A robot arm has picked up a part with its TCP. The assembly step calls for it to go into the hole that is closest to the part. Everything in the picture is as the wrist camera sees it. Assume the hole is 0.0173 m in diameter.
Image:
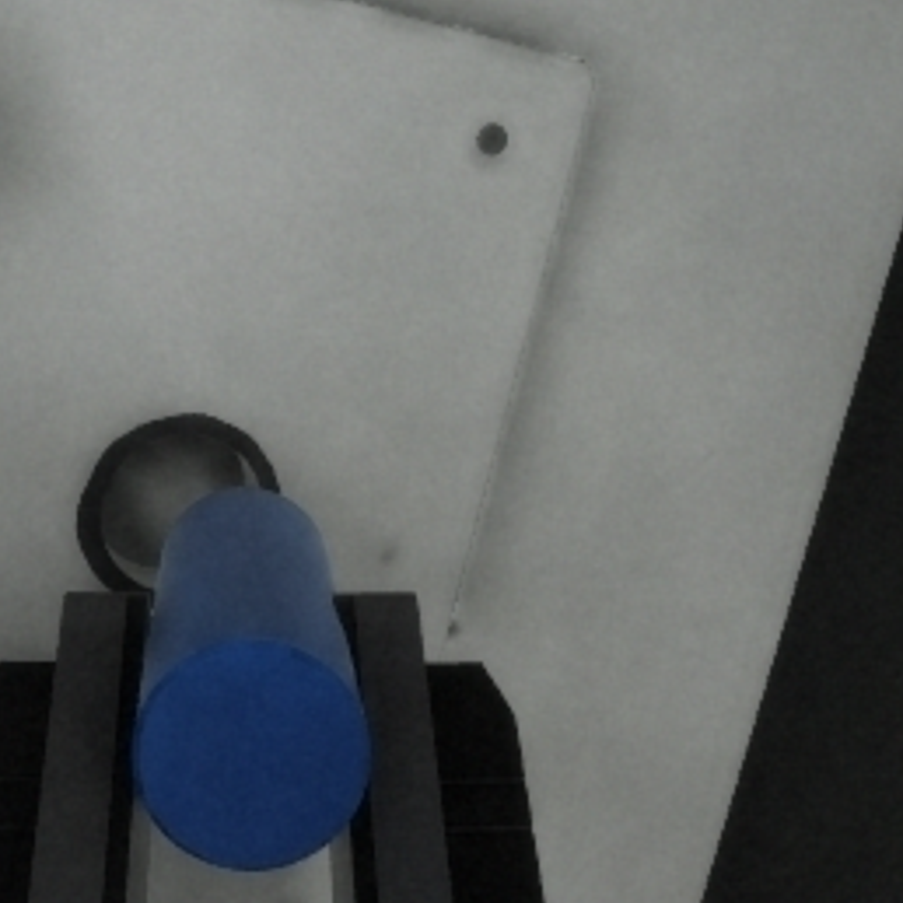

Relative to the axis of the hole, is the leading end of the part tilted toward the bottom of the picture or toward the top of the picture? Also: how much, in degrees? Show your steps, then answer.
Leading end at [244, 568]
50 mm back along its center line: [247, 756]
If it were straight, that would be at [423, 807]
The difference has a component of 59.1 px toward the top of the picture
At about 13.77 px/mm, that's 59.1 / 13.77 = 4.3 mm
Its rear end leans asin(4.3 / 50) = 5° that way, so its leading end points toward the bottom of the picture
So: 5 deg down
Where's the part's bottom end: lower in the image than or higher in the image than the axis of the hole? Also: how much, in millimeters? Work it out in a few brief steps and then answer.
Leading end at [244, 568], hole at [182, 513]
Gap along the axis ≈ 18.9 mm
Pushed straight in, it lands at [201, 509]
Its miss has a component of 2.3 px toward the top of the picture
Scale that way ≈ 9.09 px/mm
Offset = 2.3 / 9.09 = 0.3 mm
So: 0.3 mm higher
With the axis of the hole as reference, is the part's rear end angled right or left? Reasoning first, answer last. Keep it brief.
Leading end at [244, 568]
50 mm back along its center line: [247, 756]
If it were straight, that would be at [423, 807]
The difference has a component of 170.8 px left
At about 14.33 px/mm, that's 170.8 / 14.33 = 11.9 mm
Its rear end leans asin(11.9 / 50) = 14° that way, so its leading end points right
So: Left
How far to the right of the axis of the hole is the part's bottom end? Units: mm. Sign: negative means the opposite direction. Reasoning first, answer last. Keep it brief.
Leading end at [244, 568], hole at [182, 513]
Gap along the axis ≈ 18.9 mm
Pushed straight in, it lands at [201, 509]
Its miss has a component of 18.8 px right
Scale that way ≈ 9.3 px/mm
Offset = 18.8 / 9.3 = 2.0 mm
So: 2.0
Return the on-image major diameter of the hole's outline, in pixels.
167
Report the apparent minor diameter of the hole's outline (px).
154
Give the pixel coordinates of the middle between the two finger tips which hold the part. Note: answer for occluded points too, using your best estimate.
[240, 728]
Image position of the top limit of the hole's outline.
[181, 432]
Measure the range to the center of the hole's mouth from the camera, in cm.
18.4 cm
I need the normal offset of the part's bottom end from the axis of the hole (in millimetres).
2.0
